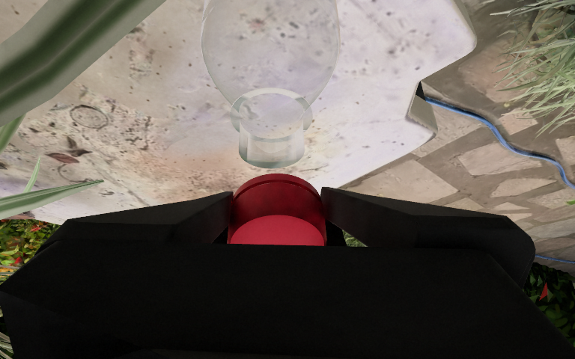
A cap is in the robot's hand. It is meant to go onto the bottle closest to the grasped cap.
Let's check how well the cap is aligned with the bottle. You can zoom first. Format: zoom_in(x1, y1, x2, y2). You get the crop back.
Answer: zoom_in(190, 100, 370, 280)
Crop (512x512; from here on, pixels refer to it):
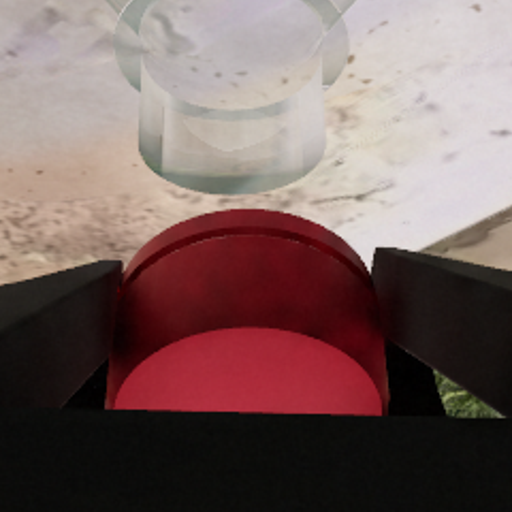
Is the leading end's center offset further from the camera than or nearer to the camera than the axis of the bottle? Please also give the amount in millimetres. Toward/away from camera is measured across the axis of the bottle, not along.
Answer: nearer, 0.1 mm
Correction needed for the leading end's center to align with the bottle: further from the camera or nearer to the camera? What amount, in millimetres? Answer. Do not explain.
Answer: further, 0.1 mm
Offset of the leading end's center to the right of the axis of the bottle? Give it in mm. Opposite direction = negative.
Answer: 1.6
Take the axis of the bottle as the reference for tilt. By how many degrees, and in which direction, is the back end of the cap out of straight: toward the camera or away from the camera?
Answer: 20.4°, toward the camera
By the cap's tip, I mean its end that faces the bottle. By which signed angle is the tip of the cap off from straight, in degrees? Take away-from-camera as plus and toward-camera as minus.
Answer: +20.4°
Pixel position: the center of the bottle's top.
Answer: (232, 146)
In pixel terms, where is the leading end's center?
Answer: (246, 308)
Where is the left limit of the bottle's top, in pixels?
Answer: (137, 147)
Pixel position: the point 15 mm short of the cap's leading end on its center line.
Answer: (247, 403)
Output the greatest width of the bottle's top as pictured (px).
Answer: 188 px
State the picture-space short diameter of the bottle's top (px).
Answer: 105 px
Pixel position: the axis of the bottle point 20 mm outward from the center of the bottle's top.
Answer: (233, 281)
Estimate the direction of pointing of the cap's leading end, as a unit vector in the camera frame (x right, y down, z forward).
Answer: [-0.03, -0.64, 0.76]
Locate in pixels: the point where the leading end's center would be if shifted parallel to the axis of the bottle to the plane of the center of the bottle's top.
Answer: (244, 146)
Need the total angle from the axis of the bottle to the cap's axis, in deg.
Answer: 20.4°
